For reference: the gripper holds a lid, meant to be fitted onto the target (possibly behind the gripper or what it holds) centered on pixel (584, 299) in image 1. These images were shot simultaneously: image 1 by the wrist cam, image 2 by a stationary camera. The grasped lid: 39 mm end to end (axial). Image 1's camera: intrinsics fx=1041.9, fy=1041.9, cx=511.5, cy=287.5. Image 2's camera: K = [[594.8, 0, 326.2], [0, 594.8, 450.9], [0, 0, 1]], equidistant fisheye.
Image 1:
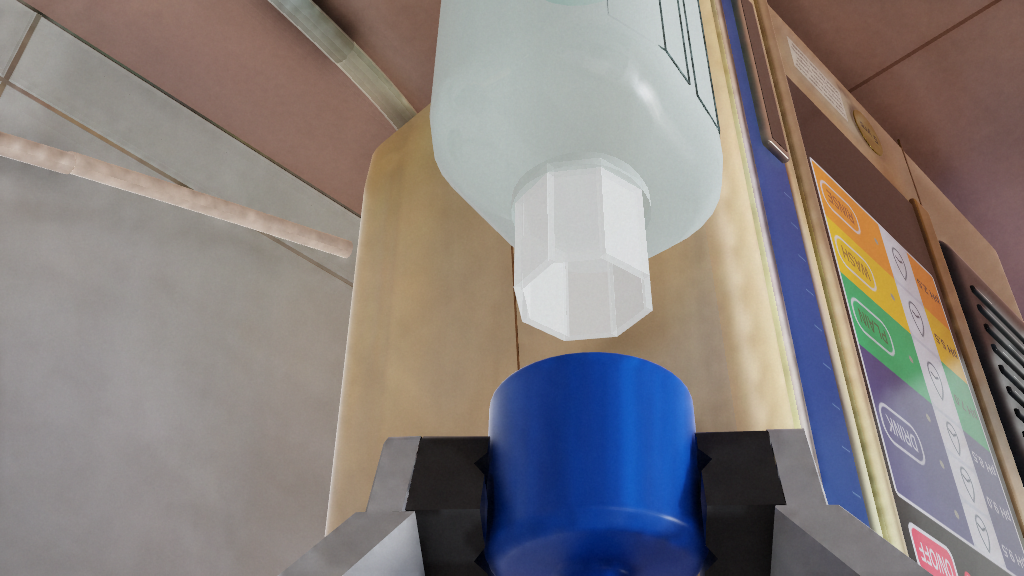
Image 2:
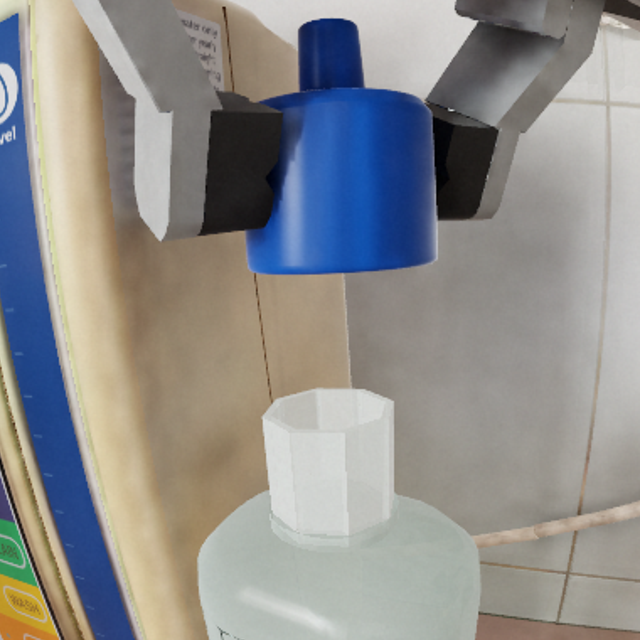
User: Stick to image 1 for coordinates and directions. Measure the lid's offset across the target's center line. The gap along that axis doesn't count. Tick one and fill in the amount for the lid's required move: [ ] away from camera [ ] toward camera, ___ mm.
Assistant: Away from camera, 7.7 mm

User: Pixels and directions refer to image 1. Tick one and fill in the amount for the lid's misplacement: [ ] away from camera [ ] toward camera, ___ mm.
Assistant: Toward camera, 7.7 mm

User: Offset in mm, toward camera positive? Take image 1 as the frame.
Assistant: 7.7 mm
